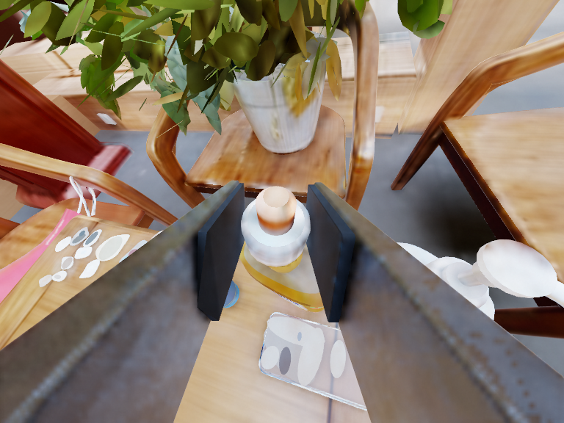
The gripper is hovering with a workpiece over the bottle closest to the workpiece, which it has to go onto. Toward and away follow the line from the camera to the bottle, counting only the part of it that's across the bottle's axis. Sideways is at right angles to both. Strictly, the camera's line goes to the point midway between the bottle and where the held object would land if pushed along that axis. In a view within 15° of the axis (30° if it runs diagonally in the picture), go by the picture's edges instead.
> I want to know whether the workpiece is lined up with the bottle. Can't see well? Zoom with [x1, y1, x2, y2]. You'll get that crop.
[200, 160, 330, 290]
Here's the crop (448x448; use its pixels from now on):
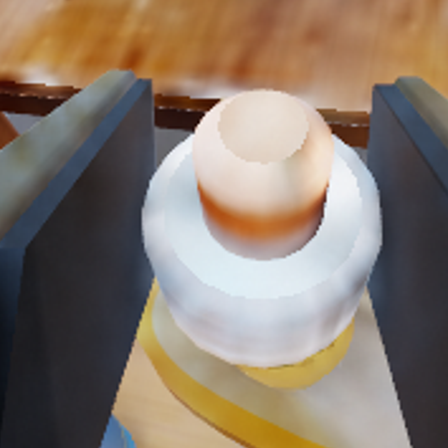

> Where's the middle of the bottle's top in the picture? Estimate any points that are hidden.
(276, 294)

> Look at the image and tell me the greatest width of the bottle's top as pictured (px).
145 px

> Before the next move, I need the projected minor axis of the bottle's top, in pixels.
136 px

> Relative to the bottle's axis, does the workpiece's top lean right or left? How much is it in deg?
right, 9.8 degrees

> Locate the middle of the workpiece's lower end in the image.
(263, 264)

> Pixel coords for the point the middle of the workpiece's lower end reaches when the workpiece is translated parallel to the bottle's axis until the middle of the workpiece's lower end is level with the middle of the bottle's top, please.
(278, 296)

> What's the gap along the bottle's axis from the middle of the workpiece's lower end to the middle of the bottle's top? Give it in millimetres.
14.6 mm

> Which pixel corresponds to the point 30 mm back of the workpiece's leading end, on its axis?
(263, 157)

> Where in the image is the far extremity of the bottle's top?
(247, 235)

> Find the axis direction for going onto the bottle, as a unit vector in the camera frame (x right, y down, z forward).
[0.15, 0.49, 0.86]
